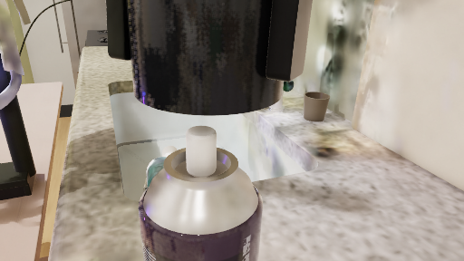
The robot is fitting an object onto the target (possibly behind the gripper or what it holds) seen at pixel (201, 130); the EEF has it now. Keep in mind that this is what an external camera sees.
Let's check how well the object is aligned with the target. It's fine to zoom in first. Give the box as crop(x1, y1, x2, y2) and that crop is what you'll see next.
crop(70, 0, 320, 250)
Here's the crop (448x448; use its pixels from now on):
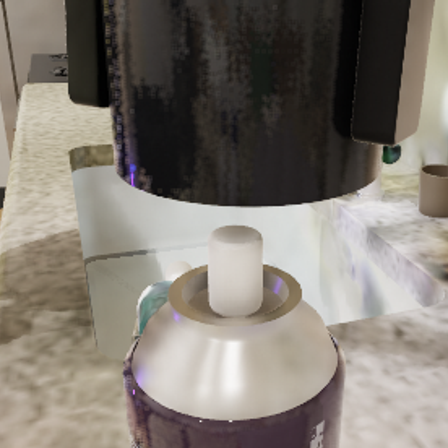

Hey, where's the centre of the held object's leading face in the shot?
(249, 160)

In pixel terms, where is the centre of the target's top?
(235, 233)

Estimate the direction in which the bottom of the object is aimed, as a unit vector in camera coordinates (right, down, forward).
[-0.03, 0.92, 0.40]

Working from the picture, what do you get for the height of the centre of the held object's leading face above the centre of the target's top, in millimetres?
17.1 mm

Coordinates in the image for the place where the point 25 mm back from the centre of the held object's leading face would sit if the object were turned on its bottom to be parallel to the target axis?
(250, 29)

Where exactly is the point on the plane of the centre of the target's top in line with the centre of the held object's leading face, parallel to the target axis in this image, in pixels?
(249, 238)

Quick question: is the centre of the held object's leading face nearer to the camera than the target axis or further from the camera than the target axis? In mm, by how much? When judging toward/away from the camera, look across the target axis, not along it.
nearer, 2.8 mm

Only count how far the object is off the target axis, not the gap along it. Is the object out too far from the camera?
No

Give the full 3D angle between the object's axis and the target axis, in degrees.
0.1 degrees
